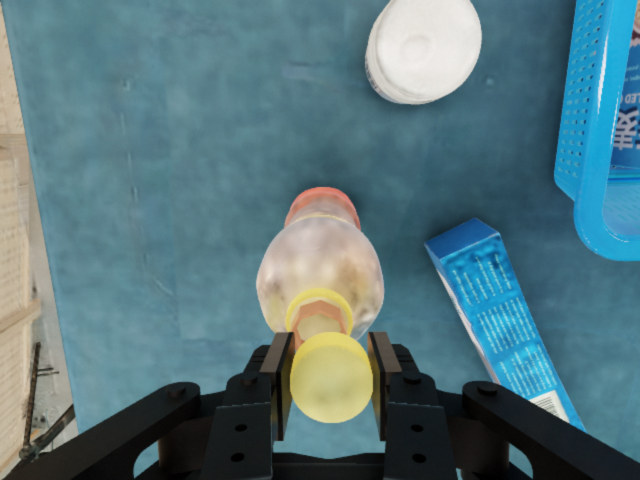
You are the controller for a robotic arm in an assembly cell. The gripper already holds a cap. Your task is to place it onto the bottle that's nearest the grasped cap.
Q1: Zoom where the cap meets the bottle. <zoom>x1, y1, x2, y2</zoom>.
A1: <zoom>250, 270, 400, 420</zoom>
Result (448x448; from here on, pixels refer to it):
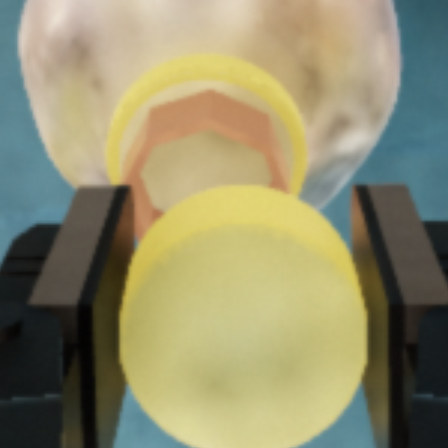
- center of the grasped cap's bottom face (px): (241, 291)
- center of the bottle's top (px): (204, 198)
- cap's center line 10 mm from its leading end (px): (243, 329)
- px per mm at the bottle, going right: 7.2
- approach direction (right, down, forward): [0.01, -0.28, 0.96]
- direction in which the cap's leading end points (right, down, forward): [0.01, -0.13, 0.99]
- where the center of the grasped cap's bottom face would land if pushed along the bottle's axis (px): (240, 226)
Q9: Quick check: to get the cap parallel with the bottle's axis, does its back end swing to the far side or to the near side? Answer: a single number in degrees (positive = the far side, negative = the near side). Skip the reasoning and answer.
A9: 8
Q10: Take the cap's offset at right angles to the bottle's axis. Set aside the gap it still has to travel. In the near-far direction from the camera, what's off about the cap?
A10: It's too far from the camera.
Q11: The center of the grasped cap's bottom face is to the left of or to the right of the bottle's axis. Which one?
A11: right
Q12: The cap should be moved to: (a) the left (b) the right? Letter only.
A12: a
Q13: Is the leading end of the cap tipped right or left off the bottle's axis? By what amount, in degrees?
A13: 0°
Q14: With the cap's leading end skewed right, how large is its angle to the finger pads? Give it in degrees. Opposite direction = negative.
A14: -1
